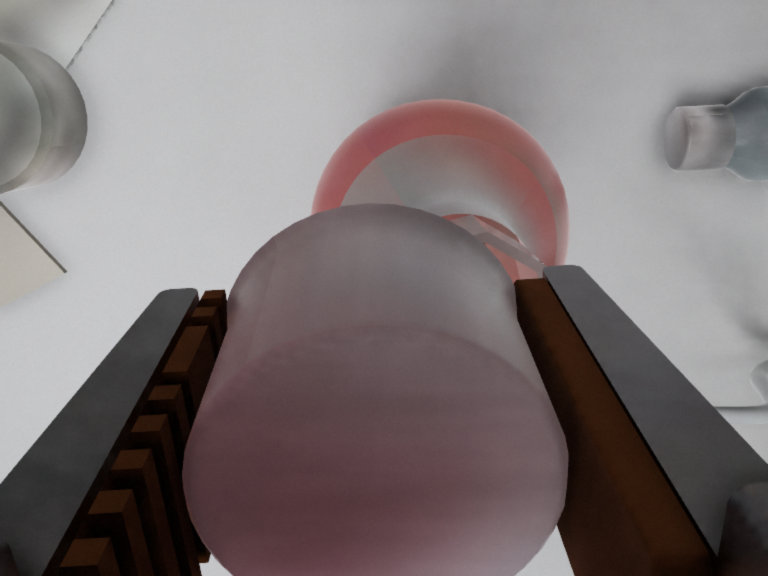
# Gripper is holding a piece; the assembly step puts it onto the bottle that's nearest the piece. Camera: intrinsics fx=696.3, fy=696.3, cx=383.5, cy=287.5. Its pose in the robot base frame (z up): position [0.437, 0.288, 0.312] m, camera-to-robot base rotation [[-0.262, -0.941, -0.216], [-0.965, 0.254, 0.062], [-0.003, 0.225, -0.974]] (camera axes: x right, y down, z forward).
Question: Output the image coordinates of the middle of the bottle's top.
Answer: [473, 317]
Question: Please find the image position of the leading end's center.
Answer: [374, 347]
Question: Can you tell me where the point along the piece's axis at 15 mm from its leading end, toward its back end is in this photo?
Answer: [376, 437]
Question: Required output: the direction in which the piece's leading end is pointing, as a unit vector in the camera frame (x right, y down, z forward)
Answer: [-0.02, -0.44, 0.90]
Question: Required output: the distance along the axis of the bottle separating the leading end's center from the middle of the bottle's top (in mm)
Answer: 24.5
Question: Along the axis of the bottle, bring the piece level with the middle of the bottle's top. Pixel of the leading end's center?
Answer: [377, 292]
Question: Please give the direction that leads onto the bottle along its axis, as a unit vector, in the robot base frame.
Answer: [0.00, 0.00, -1.00]
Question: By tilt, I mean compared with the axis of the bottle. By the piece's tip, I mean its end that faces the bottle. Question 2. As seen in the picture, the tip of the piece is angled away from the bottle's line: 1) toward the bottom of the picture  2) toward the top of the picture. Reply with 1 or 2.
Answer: 2
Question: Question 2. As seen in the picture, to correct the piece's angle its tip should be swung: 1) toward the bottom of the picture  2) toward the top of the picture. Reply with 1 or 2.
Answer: 1
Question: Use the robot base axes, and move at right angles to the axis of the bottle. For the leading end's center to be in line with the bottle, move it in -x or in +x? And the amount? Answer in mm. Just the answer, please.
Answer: 7.0 mm -x
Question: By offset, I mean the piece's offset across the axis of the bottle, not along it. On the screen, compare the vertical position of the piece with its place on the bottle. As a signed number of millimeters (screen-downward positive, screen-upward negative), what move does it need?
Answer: +3.6 mm
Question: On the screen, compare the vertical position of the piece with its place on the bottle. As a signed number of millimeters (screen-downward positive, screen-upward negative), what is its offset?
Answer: -3.6 mm
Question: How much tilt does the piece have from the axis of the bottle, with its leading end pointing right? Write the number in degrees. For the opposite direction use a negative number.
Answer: -2
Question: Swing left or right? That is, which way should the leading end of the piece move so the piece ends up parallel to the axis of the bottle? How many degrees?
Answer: 2° right
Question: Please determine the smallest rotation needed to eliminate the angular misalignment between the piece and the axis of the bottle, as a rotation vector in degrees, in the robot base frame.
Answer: [2, 13, 0]
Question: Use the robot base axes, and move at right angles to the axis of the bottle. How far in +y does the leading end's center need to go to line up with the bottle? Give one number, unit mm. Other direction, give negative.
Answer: -12.0
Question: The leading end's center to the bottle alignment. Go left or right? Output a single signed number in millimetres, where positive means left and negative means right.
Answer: -13.4
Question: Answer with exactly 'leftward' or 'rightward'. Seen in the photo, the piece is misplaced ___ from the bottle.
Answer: leftward
